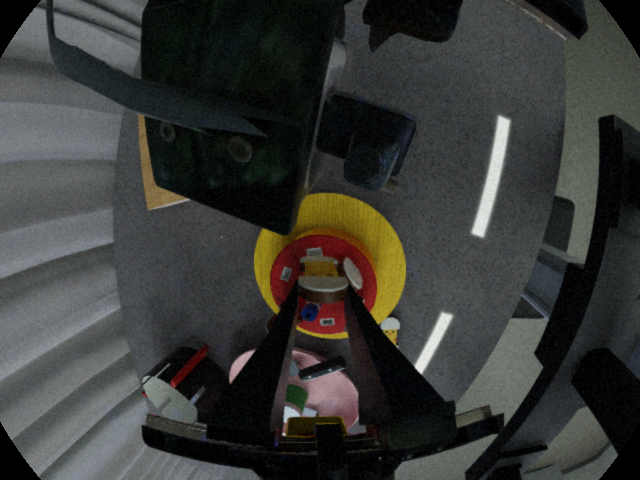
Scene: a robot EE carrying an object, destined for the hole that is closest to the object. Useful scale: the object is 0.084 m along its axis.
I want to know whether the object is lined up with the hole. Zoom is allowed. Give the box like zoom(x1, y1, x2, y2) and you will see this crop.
zoom(270, 190, 370, 290)
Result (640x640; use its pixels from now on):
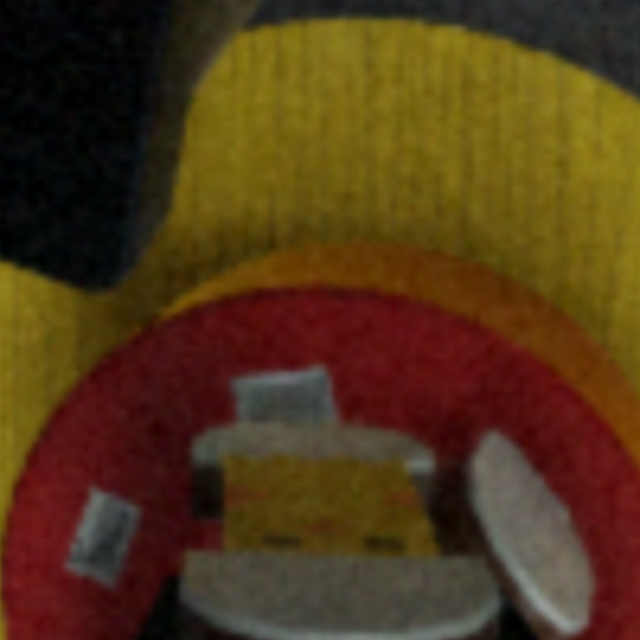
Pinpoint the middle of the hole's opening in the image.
(283, 400)
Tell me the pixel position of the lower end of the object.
(299, 425)
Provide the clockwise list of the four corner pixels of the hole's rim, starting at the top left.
(239, 384), (320, 375), (327, 415), (247, 424)
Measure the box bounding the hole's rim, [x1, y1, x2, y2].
[239, 375, 327, 424]
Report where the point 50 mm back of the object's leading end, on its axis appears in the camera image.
(323, 545)
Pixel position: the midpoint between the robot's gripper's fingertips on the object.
(332, 602)
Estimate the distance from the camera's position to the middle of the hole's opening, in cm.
22.8 cm
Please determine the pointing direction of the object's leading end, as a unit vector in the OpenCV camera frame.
[-0.06, -0.17, 0.98]
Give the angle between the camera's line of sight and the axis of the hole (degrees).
20 degrees
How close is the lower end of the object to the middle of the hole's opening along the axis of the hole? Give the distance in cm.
Unclear at this size: roughly 0.80 to 3.20 cm. A closer look would help.
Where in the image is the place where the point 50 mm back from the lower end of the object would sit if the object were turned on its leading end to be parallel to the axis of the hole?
(188, 569)
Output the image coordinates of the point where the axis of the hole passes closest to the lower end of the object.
(242, 448)
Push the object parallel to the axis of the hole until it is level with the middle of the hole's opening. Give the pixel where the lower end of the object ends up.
(335, 378)
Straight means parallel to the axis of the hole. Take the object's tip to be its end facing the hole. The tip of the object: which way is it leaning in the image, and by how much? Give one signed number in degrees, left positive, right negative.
15°
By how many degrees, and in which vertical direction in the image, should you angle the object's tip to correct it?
3° up
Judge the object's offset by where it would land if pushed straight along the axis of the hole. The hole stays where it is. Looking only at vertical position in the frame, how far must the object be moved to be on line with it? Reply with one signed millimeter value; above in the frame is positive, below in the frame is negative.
-3.6 mm
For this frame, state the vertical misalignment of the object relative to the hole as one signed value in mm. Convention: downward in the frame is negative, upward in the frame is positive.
+3.6 mm
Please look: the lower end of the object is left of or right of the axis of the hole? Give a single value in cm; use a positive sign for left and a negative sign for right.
-0.75
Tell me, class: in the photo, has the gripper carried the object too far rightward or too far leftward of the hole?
It has carried it too far rightward.
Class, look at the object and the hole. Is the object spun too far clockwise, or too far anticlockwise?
clockwise
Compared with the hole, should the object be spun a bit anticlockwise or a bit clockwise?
anticlockwise
